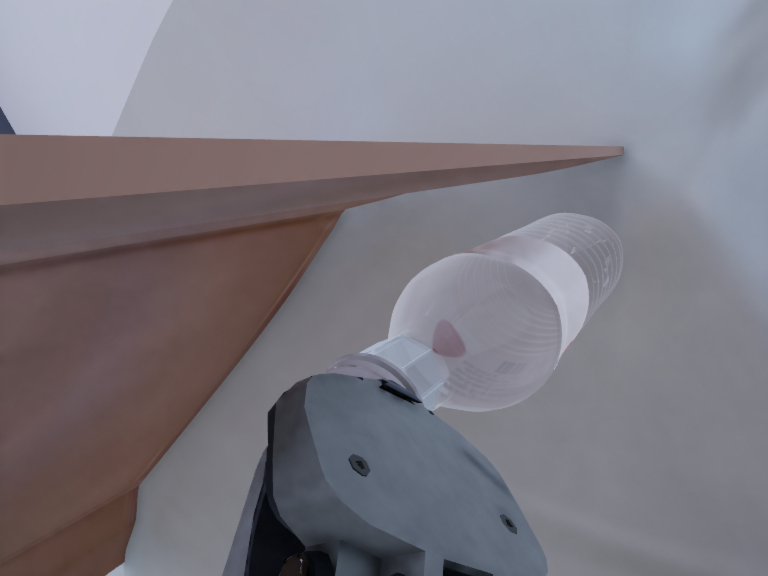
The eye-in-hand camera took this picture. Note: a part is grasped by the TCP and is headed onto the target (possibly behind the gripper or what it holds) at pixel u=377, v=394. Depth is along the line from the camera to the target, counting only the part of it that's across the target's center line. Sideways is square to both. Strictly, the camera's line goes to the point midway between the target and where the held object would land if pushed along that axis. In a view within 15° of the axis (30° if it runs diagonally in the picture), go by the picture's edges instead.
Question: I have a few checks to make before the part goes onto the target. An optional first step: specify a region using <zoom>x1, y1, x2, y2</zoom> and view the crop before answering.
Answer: <zoom>310, 310, 480, 480</zoom>
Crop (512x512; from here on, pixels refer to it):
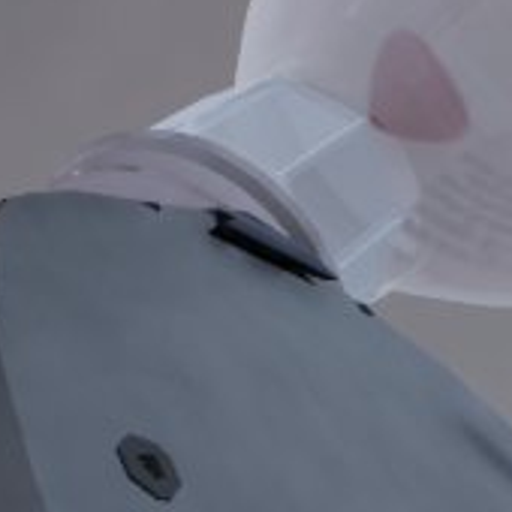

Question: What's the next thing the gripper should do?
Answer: Tilt the part's rear end 8 deg up in the image, pivoting on its leading end. Shift the part 1.9 mm up in the image and 1.5 mm towards the camera. Then slide it straight on.

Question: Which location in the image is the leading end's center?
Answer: (187, 289)

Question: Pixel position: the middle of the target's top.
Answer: (203, 254)

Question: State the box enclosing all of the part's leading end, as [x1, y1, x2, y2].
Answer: [41, 130, 348, 443]

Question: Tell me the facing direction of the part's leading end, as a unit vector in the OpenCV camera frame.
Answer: [0.45, -0.30, 0.84]

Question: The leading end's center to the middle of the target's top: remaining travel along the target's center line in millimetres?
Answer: 3.1 mm

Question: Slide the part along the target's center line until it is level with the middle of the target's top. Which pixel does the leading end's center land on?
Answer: (204, 276)
